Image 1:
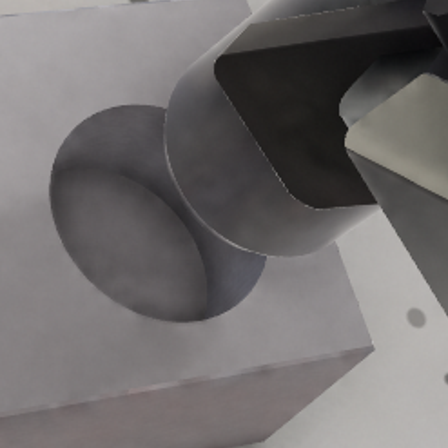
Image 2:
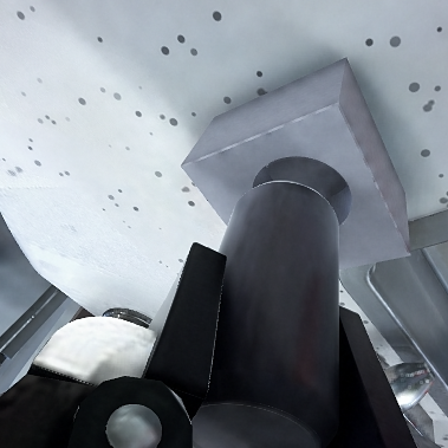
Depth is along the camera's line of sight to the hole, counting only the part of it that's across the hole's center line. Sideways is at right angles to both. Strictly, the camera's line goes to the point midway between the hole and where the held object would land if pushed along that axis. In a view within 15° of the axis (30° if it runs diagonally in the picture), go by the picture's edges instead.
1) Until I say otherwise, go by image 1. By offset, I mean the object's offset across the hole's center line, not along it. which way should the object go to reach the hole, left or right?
left
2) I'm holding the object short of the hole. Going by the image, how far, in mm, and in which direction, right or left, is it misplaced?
3.6 mm, right
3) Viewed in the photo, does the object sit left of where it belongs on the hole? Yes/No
No
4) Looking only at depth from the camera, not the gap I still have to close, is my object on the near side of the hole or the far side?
It's on the far side.
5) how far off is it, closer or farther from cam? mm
farther, 4.2 mm
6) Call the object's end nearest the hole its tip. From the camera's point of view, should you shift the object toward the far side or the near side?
The near side
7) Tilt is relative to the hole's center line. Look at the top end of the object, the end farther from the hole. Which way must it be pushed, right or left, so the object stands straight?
Left
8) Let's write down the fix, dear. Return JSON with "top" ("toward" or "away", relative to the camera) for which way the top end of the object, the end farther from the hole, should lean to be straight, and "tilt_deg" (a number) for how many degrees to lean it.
{"top": "away", "tilt_deg": 1.7}
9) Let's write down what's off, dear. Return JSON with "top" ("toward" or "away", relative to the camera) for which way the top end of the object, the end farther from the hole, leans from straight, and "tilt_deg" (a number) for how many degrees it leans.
{"top": "toward", "tilt_deg": 1.7}
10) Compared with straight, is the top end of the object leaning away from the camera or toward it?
Toward
